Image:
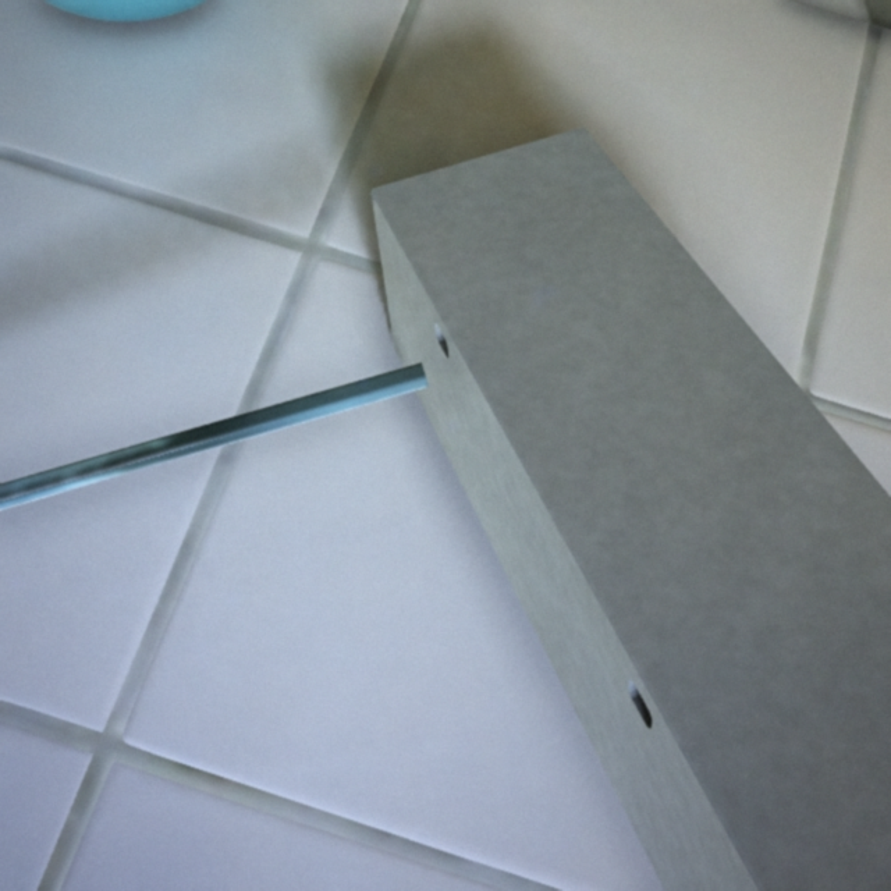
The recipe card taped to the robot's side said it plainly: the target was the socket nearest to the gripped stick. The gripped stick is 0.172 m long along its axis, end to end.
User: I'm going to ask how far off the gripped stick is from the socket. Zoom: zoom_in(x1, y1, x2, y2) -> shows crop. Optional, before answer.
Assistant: zoom_in(220, 240, 510, 530)
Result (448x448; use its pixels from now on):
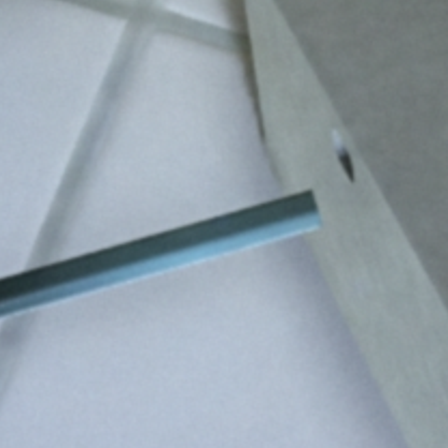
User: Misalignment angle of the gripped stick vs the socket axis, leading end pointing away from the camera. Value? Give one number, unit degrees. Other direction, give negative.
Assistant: -9
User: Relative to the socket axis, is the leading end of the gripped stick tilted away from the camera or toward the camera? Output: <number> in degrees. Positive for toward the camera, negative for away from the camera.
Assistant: 9
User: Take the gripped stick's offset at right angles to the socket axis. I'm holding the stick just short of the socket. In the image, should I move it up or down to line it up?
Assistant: up
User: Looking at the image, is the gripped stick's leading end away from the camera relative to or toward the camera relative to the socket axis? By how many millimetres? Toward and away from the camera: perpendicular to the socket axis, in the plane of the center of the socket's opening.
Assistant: Toward, 1.4 mm
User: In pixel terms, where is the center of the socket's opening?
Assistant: (343, 155)
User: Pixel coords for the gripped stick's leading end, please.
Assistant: (317, 208)
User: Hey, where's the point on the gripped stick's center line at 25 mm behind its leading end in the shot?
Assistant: (93, 272)
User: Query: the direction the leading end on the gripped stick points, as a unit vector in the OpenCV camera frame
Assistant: [0.96, -0.28, 0.03]
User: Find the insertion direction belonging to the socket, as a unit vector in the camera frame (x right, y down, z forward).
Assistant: [0.93, -0.32, 0.18]
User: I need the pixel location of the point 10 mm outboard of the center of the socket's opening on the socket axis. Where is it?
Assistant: (256, 183)
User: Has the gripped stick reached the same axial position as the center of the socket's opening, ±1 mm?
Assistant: No
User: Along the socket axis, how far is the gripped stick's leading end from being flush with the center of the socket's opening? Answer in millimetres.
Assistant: 4.8 mm
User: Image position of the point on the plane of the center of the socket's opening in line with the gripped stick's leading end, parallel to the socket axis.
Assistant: (358, 194)
